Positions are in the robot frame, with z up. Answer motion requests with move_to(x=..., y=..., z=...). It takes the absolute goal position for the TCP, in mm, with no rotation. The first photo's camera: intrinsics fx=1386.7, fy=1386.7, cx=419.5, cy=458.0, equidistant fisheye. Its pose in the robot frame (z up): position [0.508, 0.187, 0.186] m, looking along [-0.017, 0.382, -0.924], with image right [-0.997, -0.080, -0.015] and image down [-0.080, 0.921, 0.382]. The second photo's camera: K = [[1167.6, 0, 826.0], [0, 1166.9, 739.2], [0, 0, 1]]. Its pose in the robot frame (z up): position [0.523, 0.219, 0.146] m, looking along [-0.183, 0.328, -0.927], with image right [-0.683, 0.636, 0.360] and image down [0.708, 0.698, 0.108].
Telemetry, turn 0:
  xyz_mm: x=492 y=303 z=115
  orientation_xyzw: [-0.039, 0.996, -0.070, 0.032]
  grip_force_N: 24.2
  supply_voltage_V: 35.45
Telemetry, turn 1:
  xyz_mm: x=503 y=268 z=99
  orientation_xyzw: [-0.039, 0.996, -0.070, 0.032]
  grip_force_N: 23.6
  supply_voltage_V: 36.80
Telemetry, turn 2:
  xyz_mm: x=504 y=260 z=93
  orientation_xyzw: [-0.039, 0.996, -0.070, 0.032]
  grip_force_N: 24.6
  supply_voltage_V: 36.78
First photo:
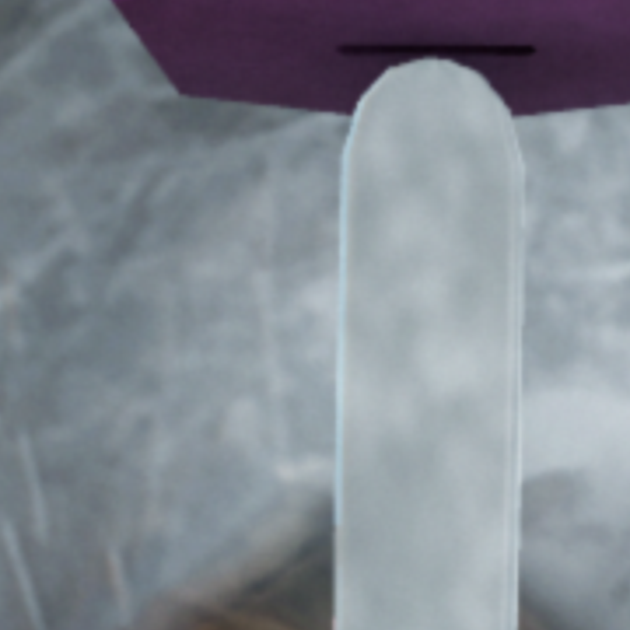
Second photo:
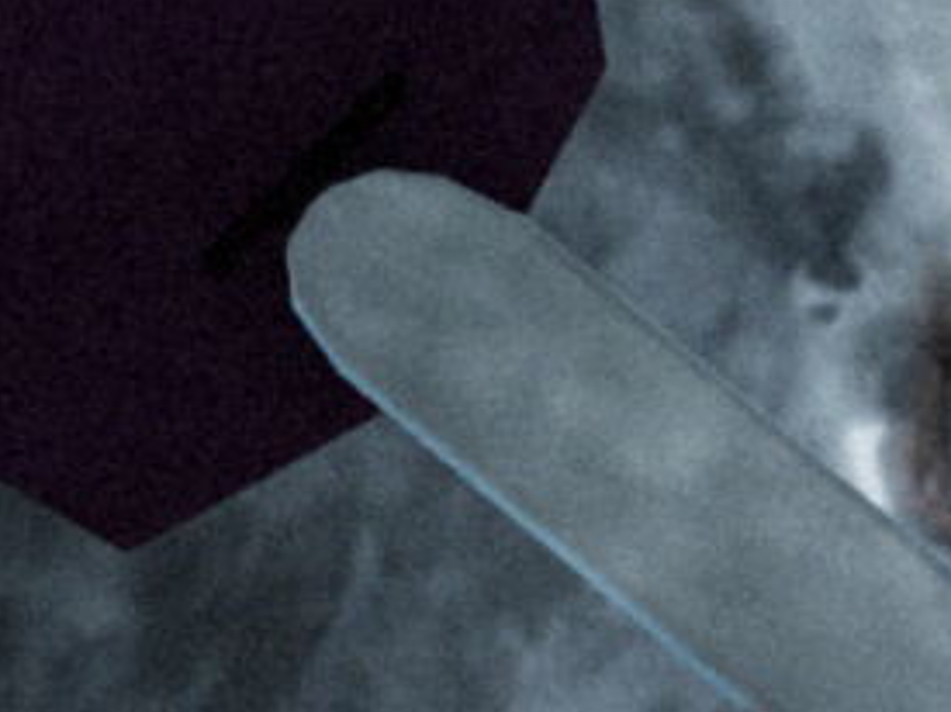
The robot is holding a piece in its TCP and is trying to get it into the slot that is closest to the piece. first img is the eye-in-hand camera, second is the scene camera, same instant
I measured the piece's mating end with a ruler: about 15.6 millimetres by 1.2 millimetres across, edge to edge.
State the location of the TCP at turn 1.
x=503 y=268 z=99
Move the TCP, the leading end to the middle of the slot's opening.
move_to(x=504, y=259, z=95)
